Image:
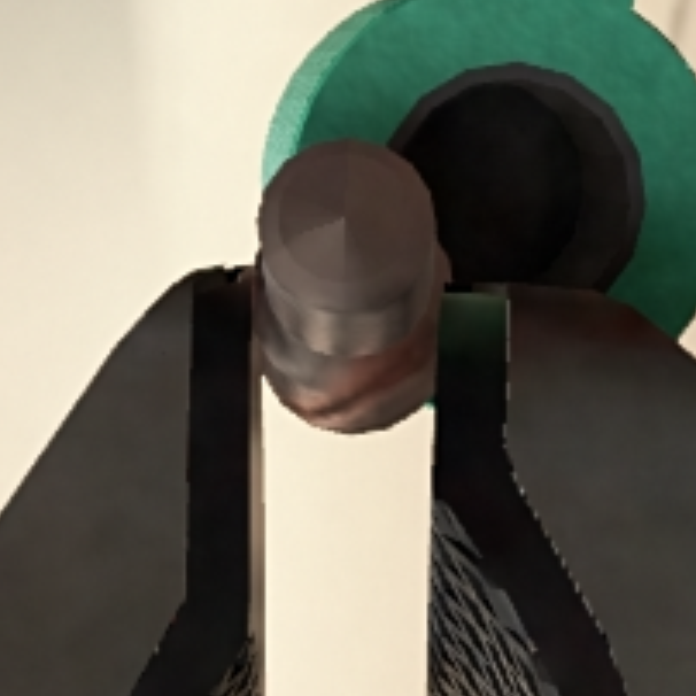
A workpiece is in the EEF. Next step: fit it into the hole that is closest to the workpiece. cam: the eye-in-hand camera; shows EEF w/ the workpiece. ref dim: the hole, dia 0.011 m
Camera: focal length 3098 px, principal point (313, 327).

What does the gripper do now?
Tilt the workpiece's rear end 7° to the right and 20° toward the bottom of the picture, pivoting on its leading end. Move the workpiece 7.5 mm to the right and 6.6 mm toward the top of the picture. Then slide it straight in.
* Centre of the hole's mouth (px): (511, 199)
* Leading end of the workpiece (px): (354, 345)
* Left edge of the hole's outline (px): (391, 199)
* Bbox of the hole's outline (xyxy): [391, 77, 630, 319]
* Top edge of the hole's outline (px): (511, 77)
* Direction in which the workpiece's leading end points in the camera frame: [0.03, 0.25, 0.97]
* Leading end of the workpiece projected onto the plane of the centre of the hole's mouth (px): (350, 342)
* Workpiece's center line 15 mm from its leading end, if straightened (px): (391, 379)
